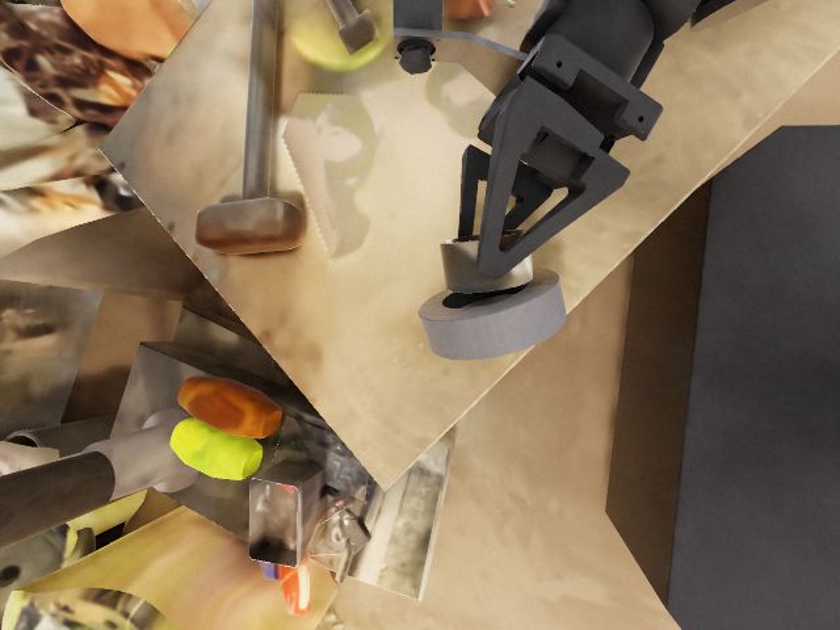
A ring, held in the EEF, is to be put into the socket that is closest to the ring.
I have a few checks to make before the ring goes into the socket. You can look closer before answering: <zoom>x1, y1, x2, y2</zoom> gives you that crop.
<zoom>380, 160, 580, 360</zoom>
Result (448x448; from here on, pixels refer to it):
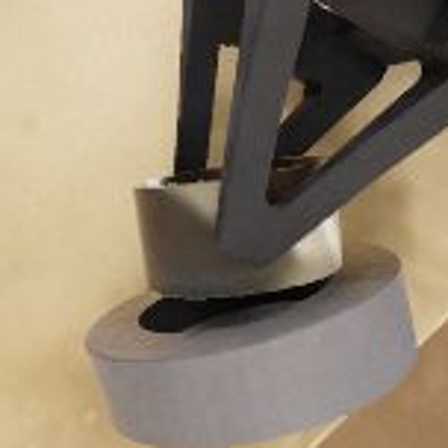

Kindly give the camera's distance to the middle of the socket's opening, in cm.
22.1 cm

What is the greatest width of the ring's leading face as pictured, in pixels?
198

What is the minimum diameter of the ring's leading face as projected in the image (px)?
39

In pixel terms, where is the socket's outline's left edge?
[138, 319]

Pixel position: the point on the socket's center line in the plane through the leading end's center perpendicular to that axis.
[228, 277]

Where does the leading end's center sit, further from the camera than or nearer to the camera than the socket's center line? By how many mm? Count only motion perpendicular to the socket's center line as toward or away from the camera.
Unclear from this view: somewhere between 3 mm nearer and 11 mm further. A closer look or another angle would help.

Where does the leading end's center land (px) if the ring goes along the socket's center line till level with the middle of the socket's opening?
[245, 291]

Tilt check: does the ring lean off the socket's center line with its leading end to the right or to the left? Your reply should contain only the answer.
Left

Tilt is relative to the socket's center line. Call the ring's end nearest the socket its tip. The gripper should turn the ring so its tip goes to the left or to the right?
So the tip goes to the right.

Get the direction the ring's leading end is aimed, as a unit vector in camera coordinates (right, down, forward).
[0.16, 0.95, 0.27]

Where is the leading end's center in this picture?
[241, 274]

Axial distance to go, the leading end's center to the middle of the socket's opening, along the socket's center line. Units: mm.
5 mm

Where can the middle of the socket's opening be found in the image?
[232, 294]
